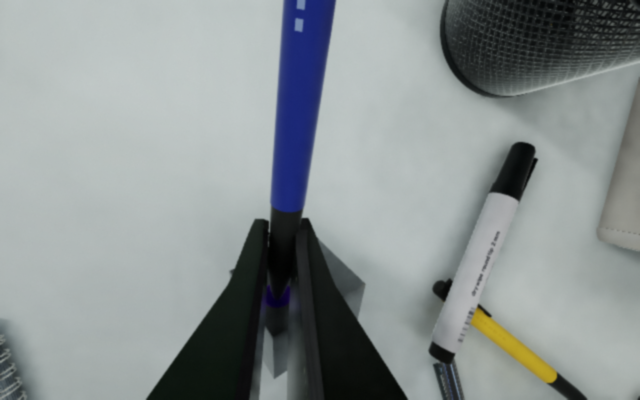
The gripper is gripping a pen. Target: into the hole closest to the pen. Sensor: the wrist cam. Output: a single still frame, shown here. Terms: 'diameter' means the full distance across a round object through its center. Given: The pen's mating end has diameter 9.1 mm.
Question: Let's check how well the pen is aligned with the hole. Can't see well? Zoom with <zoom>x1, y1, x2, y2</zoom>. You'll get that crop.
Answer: <zoom>250, 240, 360, 350</zoom>
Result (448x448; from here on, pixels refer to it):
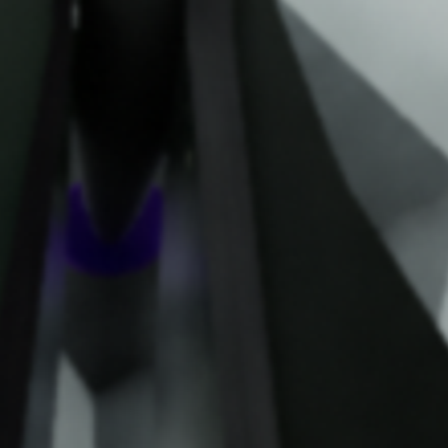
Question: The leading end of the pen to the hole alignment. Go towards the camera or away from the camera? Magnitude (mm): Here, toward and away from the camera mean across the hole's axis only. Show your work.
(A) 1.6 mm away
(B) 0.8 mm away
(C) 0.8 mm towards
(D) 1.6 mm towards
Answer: Leading end at (111,232), hole at (112,222)
Gap along the axis ≈ 0.7 mm
Pushed straight in, it lands at (111,237)
Its miss has a component of 14.3 px towards the camera
Scale that way ≈ 8.98 px/mm
Offset = 14.3 / 8.98 = 1.6 mm
=> A
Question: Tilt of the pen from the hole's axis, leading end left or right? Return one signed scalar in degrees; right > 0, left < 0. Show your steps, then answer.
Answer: Leading end at (111,232)
20 mm back along its center line: (128,73)
If it were straight, that would be at (108,74)
The difference has a component of 20.0 px right
At about 12.33 px/mm, that's 20.0 / 12.33 = 1.6 mm
Its tail end leans asin(1.6 / 20) = 5° that way, so its leading end points left
=> -5
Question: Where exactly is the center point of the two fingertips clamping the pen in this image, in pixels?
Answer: (130,27)
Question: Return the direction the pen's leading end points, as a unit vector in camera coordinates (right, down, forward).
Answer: [-0.15, 0.82, 0.55]
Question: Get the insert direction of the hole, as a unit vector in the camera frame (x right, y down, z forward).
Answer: [-0.07, 0.82, 0.57]
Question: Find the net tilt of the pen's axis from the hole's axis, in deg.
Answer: 5
